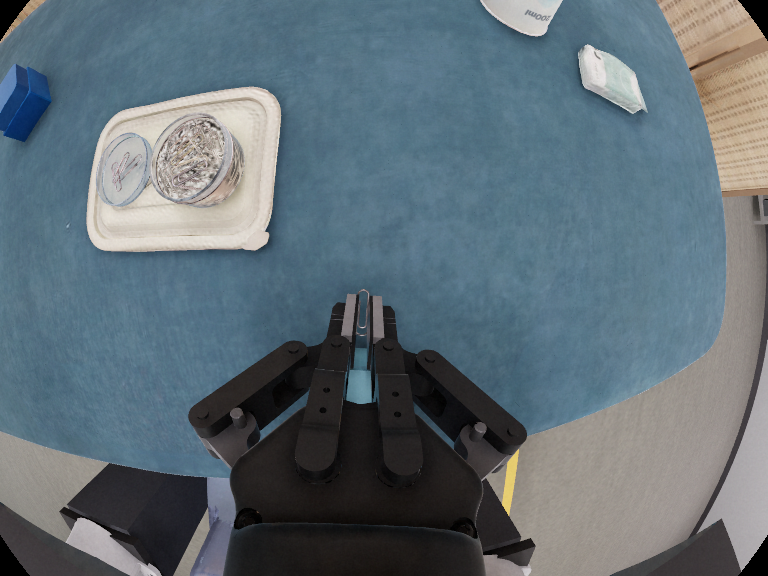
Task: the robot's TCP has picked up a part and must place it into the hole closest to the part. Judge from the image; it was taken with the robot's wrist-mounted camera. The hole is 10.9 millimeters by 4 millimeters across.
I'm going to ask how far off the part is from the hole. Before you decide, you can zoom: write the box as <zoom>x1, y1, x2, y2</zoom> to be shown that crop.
<zoom>300, 260, 430, 390</zoom>
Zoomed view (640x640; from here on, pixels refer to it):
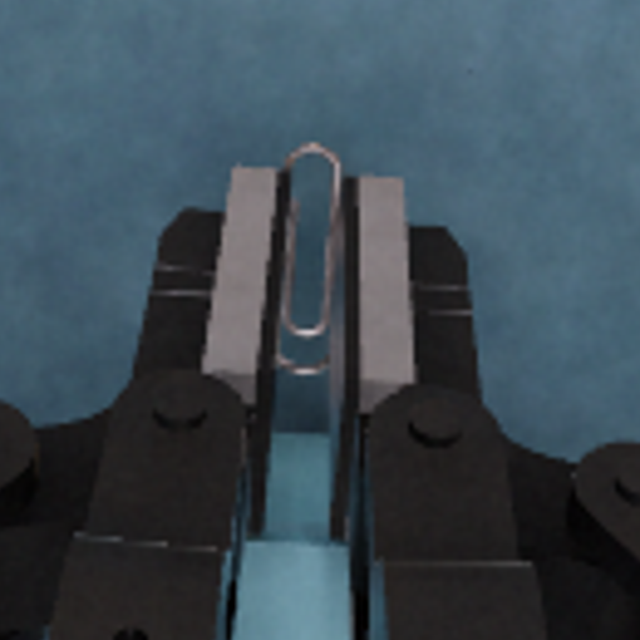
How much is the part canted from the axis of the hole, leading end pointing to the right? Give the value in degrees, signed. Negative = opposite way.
0
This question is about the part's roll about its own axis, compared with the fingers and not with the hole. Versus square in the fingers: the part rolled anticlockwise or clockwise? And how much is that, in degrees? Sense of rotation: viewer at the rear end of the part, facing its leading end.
Hard to tell from this view: probably between 11° clockwise and 24° anticlockwise. A closer look or another angle would help.
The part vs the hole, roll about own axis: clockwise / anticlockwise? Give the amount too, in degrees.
Can't tell exactly from this view: somewhere between 18° clockwise and 17° anticlockwise. I'd look again from closer, or from another side.
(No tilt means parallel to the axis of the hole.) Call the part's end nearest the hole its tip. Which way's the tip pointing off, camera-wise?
Away from the camera.
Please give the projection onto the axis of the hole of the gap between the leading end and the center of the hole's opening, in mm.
18
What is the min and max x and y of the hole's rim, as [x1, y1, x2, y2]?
[247, 520, 338, 535]
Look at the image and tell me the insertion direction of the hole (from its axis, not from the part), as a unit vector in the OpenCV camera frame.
[-0.08, 0.99, 0.09]
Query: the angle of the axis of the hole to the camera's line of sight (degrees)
70
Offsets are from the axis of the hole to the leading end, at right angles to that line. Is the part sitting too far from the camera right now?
Yes
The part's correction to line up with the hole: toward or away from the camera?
Toward
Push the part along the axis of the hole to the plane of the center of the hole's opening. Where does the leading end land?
(292, 515)
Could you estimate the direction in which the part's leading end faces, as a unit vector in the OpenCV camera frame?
[-0.08, 0.98, 0.20]
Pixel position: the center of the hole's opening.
(292, 527)
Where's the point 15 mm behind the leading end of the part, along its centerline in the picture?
(310, 254)
